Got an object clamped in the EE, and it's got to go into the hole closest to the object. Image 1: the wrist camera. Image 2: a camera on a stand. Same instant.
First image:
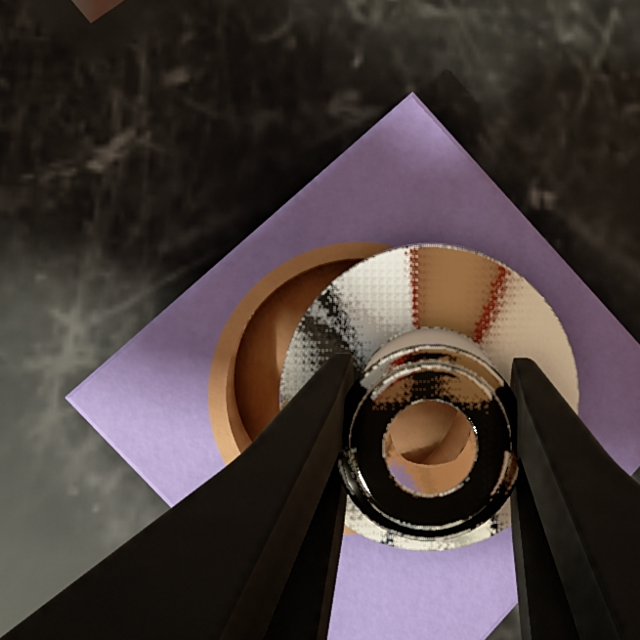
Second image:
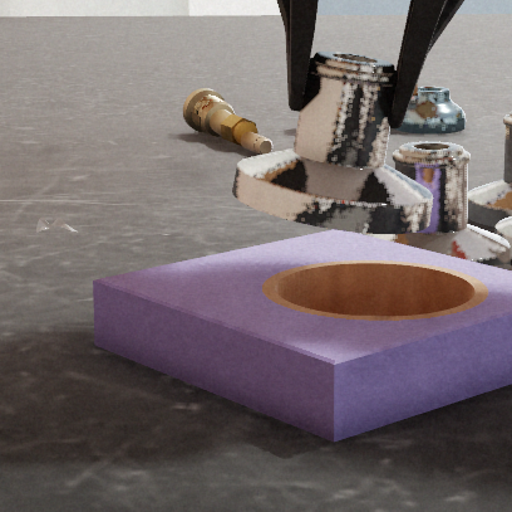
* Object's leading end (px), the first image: [430, 386]
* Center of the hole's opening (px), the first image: [357, 385]
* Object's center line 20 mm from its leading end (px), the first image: [429, 409]
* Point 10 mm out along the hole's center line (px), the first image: [360, 394]
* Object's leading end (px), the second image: [330, 206]
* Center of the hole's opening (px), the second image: [374, 288]
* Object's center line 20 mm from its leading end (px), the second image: [341, 138]
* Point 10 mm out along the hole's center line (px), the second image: [374, 254]
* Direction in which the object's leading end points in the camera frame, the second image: [-0.15, 0.97, 0.19]
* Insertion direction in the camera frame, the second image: [0.02, 0.98, 0.18]
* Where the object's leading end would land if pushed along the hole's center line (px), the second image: [330, 291]
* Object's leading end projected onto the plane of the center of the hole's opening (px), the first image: [412, 365]

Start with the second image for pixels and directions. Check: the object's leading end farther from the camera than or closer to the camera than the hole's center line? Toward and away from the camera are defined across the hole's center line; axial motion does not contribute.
Closer

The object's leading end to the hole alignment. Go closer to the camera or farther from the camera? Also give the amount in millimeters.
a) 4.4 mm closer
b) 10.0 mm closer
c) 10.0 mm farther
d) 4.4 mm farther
d

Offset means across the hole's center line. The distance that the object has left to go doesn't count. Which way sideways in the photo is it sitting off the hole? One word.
left

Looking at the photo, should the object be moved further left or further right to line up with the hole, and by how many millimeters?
Further right, 12.7 mm

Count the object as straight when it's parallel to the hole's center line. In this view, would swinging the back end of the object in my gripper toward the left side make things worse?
No

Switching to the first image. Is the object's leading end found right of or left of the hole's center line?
Right

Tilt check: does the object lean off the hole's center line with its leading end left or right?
Right

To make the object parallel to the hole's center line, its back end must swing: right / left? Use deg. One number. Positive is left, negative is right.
-9
